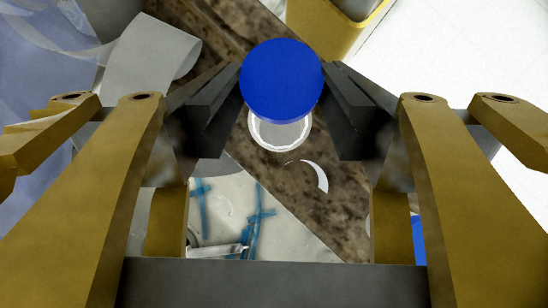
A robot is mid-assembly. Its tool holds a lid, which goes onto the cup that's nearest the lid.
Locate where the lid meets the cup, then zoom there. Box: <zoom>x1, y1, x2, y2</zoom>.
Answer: <zoom>180, 30, 360, 210</zoom>
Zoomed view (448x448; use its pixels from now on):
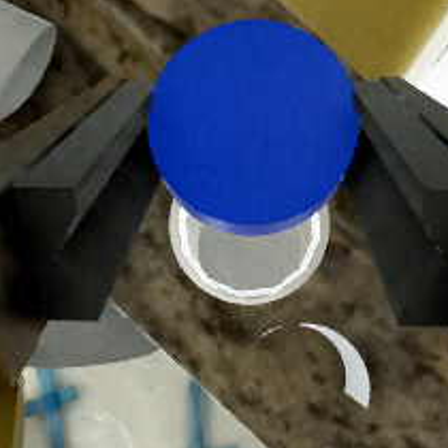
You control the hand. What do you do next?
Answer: Tilt the lid's tail end 4° toward the bottom of the picture, pivoting on its lower end. Move the lid 16 mm toward the bottom of the picture. Then slide it straight on.
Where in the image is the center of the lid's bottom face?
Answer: (252, 139)
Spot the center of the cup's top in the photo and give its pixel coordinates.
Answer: (249, 225)
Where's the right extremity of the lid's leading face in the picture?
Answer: (351, 138)
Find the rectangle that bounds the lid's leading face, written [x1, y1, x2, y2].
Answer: [154, 45, 351, 236]
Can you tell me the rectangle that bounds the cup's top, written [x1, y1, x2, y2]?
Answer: [179, 155, 319, 295]
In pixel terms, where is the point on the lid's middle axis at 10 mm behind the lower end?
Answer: (252, 120)
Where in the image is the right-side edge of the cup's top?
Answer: (321, 225)
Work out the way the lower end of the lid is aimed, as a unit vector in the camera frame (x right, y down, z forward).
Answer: [0.03, 0.08, 1.00]
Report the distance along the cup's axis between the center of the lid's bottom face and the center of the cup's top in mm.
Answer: Hard to tell from nearly end-on: roughly 19 to 34 mm. A side view would settle it.
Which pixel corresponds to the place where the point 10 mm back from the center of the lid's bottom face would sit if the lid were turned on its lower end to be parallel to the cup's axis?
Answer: (253, 123)
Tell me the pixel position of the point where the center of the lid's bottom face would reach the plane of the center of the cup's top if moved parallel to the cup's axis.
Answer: (251, 166)
